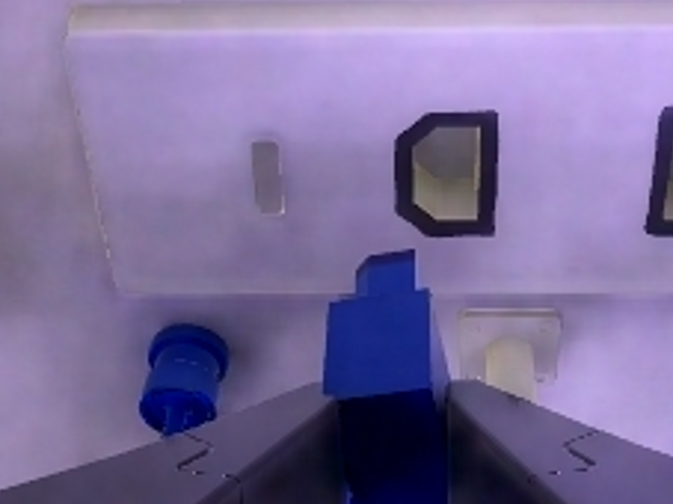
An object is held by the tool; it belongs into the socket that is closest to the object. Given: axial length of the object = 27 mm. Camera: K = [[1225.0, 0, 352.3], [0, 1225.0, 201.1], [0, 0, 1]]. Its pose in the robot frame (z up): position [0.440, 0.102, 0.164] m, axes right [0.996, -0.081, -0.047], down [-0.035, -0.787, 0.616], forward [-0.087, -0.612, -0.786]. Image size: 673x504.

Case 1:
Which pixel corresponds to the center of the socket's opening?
x=446, y=176

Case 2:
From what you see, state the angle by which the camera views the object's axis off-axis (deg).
41 deg

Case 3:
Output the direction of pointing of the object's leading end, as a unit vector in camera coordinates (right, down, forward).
[0.03, -0.59, 0.80]

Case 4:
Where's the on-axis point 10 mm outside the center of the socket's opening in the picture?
x=447, y=217

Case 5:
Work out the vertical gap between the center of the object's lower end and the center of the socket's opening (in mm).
33.0 mm

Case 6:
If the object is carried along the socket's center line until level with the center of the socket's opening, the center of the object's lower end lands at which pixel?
x=400, y=152

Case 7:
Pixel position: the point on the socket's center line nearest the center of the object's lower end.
x=449, y=328

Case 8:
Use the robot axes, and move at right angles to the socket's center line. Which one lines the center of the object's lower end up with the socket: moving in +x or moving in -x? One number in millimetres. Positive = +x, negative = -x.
6.7

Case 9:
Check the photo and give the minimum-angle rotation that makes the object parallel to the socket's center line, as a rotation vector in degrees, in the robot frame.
[2, -1, 0]

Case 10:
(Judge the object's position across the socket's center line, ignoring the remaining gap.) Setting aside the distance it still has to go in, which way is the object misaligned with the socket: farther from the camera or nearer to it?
Nearer

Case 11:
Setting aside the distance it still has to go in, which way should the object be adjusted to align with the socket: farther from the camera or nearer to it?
Farther

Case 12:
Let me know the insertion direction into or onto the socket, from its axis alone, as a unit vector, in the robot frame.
[0.00, 0.00, -1.00]

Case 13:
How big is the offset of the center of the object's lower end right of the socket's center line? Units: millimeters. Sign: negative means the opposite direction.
-6.9

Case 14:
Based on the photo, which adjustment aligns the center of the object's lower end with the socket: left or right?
Right

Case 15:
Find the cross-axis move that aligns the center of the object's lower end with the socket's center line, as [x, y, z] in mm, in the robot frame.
[6.7, -4.9, 0.0]

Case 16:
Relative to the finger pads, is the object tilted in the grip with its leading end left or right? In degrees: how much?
0 deg
